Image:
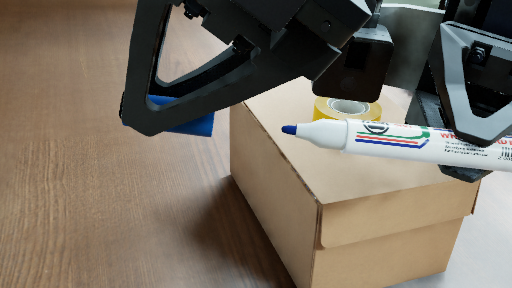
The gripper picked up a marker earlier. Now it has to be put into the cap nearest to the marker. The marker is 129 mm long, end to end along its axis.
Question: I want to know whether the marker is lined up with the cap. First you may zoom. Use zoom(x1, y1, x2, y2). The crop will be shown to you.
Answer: zoom(200, 20, 410, 230)
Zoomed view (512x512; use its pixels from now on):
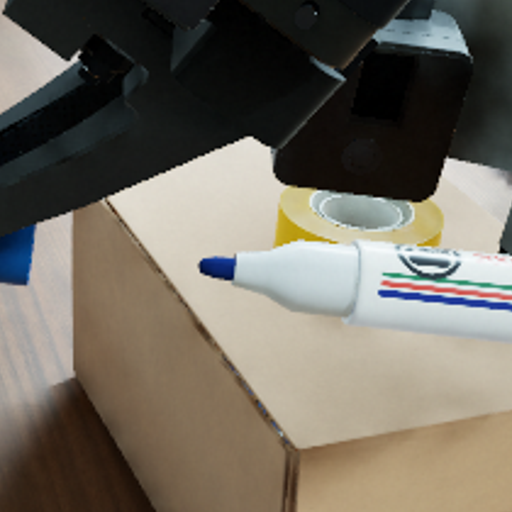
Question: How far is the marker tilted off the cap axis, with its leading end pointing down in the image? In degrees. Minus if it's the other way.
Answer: 1
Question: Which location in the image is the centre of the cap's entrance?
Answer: (32, 244)
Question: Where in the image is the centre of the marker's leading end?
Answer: (197, 265)
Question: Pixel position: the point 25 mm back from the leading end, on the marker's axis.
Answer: (336, 280)
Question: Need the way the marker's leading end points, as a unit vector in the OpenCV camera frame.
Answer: [-0.99, -0.11, -0.06]
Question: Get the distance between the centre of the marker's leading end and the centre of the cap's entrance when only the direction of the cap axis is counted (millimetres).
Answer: 29.4
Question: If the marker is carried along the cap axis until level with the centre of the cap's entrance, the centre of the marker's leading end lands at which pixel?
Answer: (32, 245)
